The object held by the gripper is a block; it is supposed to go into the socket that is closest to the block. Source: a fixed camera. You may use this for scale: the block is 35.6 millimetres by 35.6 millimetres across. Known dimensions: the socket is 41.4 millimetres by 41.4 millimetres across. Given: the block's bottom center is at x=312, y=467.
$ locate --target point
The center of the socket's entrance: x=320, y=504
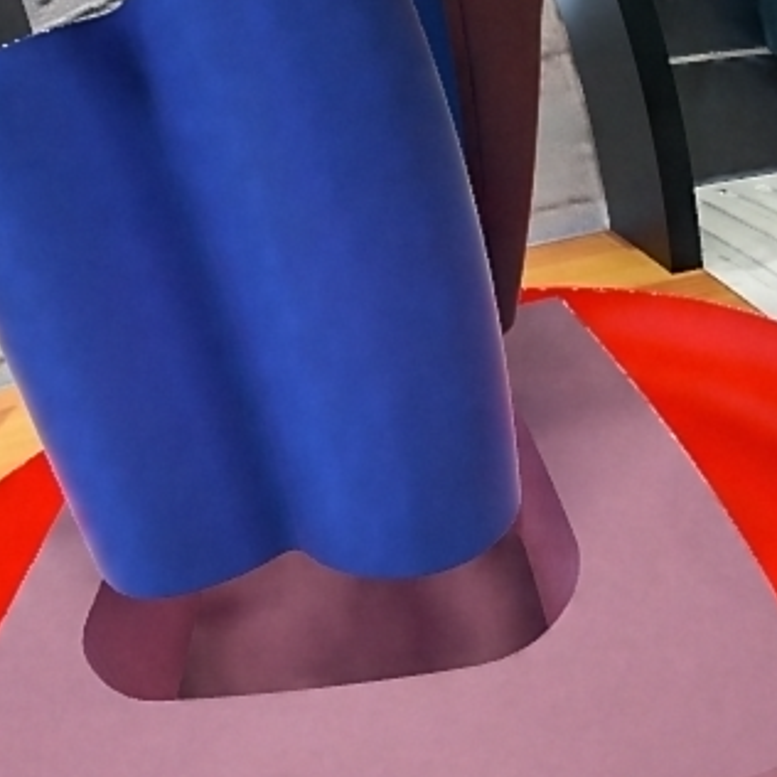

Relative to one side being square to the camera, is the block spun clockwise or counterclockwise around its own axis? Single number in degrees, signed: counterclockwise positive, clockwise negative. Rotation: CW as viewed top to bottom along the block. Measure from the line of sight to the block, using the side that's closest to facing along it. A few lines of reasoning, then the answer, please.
Across its bottom, its midline runs from x=140, y=492 to x=505, y=436
Square to the camera, that would run from x=129, y=515 to x=493, y=416
So it's rolled about 14° clockwise
Final answer: -14

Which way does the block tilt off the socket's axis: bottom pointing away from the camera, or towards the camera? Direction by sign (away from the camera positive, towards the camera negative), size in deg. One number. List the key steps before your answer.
If it were straight, the block would be seen about 57° from end-on
It's seen about 63° from end-on
Its top leans 63 - 57 = 6° away from the camera, so its bottom points towards the camera
Final answer: -6

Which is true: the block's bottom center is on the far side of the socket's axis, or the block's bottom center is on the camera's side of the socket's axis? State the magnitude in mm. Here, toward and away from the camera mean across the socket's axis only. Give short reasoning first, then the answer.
Bottom at x=312, y=467, socket at x=320, y=504
Gap along the axis ≈ 2.8 mm
Pushed straight in, it lands at x=319, y=491
Its miss has a component of 13.3 px away from the camera
Scale that way ≈ 6.28 px/mm
Offset = 13.3 / 6.28 = 2.1 mm
Final answer: far side, 2.1 mm

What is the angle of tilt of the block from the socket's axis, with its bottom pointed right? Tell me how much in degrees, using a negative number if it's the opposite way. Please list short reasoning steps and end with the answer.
Bottom at x=312, y=467
30 mm back along its center line: x=209, y=138
If it were straight, that would be at x=197, y=142
The difference has a component of 12.4 px right
At about 12.85 px/mm, that's 12.4 / 12.85 = 1.0 mm
Its top leans asin(1.0 / 30) = 2° that way, so its bottom points left
Final answer: -2

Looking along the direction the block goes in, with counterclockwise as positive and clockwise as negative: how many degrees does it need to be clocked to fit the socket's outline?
5°

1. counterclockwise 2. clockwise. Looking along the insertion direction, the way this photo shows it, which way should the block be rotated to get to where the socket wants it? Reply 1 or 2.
1
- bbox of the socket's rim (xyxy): [51, 357, 613, 705]
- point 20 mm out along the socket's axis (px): x=254, y=301
